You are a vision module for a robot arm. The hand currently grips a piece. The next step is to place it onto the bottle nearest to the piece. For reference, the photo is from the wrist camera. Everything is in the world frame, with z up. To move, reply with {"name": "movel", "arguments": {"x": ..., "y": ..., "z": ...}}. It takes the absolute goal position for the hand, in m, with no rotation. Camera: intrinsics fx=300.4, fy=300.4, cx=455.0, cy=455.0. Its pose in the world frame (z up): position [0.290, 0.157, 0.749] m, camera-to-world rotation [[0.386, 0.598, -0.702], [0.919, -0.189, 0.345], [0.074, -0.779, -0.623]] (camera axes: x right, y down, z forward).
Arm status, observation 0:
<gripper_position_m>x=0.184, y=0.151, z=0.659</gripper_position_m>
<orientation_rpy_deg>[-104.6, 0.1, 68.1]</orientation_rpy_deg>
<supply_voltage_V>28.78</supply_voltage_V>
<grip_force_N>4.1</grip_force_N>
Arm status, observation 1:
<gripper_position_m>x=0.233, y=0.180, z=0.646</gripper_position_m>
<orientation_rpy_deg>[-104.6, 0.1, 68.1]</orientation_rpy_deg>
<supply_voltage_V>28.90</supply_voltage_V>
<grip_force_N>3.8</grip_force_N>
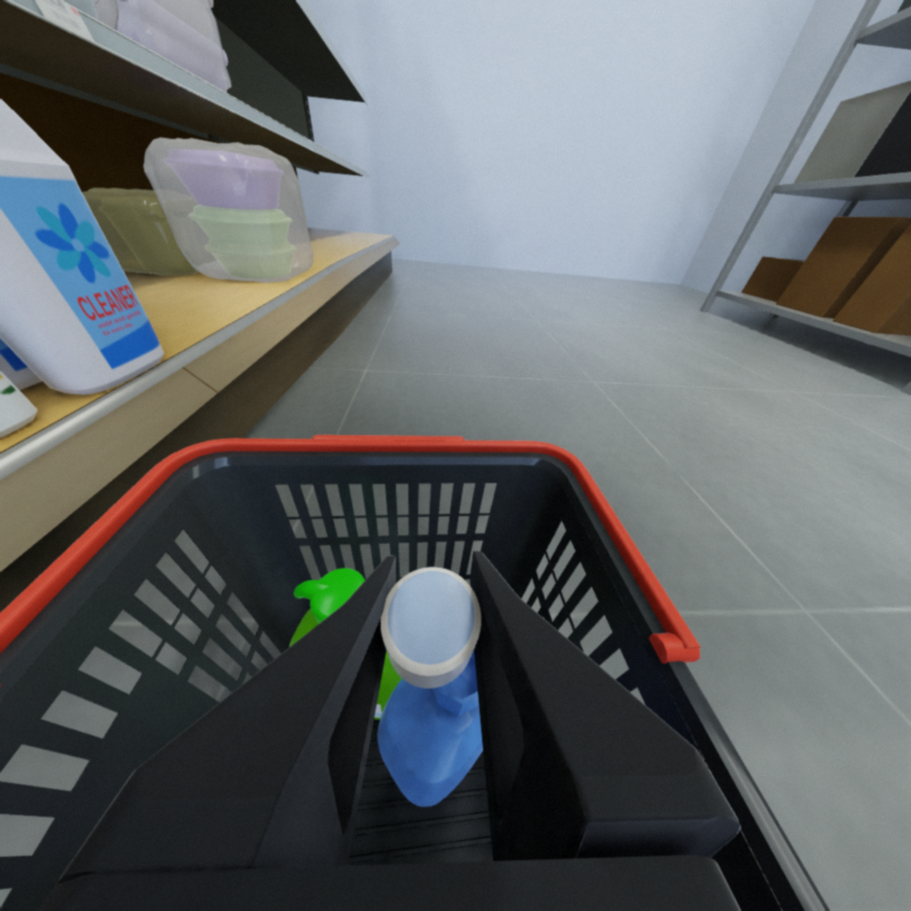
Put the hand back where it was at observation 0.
{"name": "movel", "arguments": {"x": 0.184, "y": 0.151, "z": 0.659}}
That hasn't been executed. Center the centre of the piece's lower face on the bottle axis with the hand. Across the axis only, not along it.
{"name": "movel", "arguments": {"x": 0.239, "y": 0.191, "z": 0.646}}
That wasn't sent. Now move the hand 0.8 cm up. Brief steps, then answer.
Now at x=0.233, y=0.180, z=0.646
Move by x=0.000, y=0.000, z=0.008
x: 0.233 + 0.000 = 0.233
y: 0.180 + 0.000 = 0.180
z: 0.646 + 0.008 = 0.654
So: {"name": "movel", "arguments": {"x": 0.233, "y": 0.180, "z": 0.654}}
